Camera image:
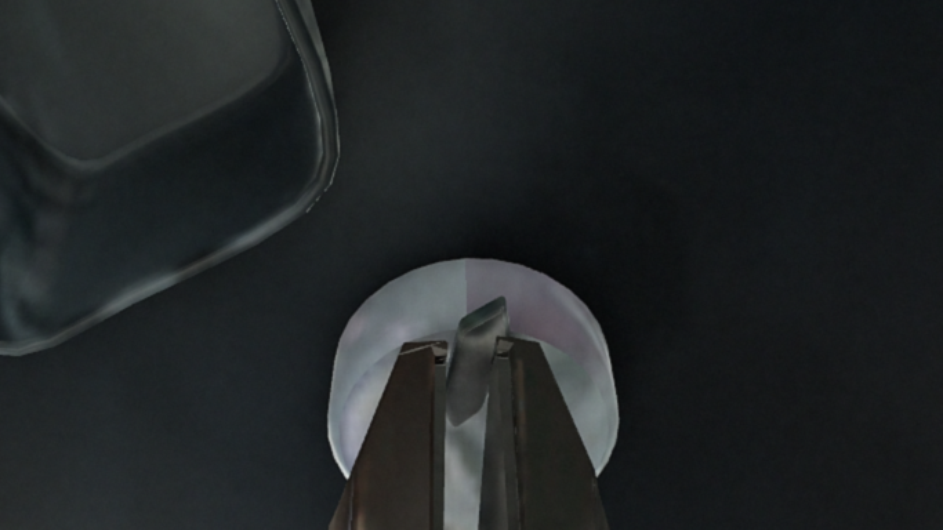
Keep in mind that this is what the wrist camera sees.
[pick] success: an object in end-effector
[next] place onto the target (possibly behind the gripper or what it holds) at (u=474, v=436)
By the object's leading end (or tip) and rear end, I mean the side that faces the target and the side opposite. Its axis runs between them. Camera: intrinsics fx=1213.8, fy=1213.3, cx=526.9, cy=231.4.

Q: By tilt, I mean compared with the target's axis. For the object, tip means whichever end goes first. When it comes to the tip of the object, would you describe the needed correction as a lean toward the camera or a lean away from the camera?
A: Away
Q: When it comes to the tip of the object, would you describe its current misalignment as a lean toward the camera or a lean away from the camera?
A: Toward
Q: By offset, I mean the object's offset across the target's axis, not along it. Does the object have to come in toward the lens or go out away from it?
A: out
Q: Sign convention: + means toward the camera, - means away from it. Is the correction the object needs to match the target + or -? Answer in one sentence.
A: The correction is -.
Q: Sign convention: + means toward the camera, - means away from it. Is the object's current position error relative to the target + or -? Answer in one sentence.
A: The error is +.
